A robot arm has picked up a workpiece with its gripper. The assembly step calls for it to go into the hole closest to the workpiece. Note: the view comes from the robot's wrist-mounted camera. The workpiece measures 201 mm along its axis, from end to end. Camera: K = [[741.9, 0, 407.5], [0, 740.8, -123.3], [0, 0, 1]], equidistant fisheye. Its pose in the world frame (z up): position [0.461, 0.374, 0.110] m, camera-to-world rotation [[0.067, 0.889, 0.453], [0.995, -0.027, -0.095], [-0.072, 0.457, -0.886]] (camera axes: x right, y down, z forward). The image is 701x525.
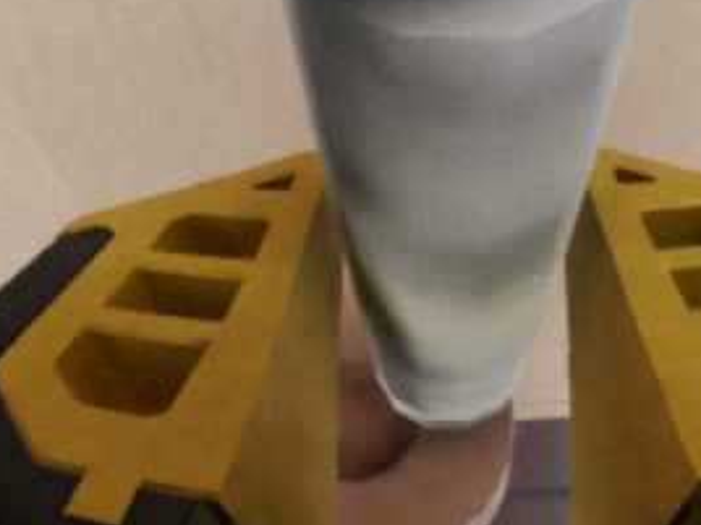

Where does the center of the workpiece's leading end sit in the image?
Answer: x=449, y=365
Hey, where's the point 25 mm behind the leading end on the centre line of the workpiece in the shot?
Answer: x=453, y=326
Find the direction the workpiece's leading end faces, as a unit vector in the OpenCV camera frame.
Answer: [0.02, 0.80, 0.60]
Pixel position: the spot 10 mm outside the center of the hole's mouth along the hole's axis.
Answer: x=339, y=401
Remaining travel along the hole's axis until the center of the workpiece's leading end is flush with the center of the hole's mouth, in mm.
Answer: 8 mm
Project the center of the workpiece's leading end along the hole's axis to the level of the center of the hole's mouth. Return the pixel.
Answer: x=450, y=381
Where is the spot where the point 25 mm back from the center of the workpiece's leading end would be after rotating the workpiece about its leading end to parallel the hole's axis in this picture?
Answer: x=445, y=304
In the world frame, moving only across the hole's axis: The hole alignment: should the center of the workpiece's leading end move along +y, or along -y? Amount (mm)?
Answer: 19 mm -y
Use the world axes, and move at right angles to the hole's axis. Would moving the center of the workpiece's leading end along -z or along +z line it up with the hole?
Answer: +z
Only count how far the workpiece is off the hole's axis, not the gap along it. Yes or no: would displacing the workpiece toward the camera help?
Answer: Yes
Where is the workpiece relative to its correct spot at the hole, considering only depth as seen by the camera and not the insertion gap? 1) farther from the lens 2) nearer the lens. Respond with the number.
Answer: 1
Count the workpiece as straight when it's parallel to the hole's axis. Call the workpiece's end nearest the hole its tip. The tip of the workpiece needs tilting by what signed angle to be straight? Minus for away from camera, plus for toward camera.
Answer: +10°
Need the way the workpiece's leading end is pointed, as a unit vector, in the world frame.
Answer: [0.98, -0.06, -0.17]
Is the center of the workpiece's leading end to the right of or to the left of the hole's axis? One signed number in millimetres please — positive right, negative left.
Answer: +21
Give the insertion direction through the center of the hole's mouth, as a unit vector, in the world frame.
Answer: [1.00, 0.00, 0.00]
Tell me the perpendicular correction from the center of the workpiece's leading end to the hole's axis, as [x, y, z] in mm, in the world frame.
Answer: [0.0, -19.5, 9.8]
